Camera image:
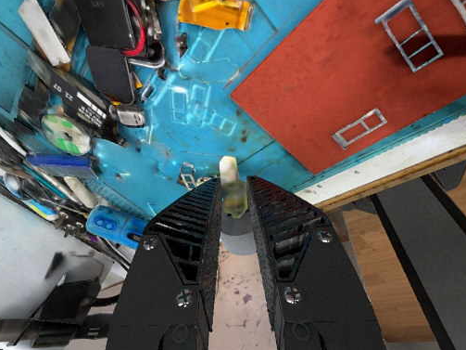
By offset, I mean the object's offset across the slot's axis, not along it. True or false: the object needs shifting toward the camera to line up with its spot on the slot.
False
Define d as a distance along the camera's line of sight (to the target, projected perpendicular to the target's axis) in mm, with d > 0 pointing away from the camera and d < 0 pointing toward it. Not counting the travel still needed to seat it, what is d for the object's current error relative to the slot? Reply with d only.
-4.7
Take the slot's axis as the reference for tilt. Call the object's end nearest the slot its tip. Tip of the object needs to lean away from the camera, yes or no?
Yes
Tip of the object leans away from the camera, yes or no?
No
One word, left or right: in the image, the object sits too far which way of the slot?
left
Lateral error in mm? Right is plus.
-1.5 mm
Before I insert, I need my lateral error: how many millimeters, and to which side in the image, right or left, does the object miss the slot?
1.5 mm, left
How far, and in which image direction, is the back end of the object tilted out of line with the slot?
4.7° to the right
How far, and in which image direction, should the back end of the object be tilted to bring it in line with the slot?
4.7° to the left
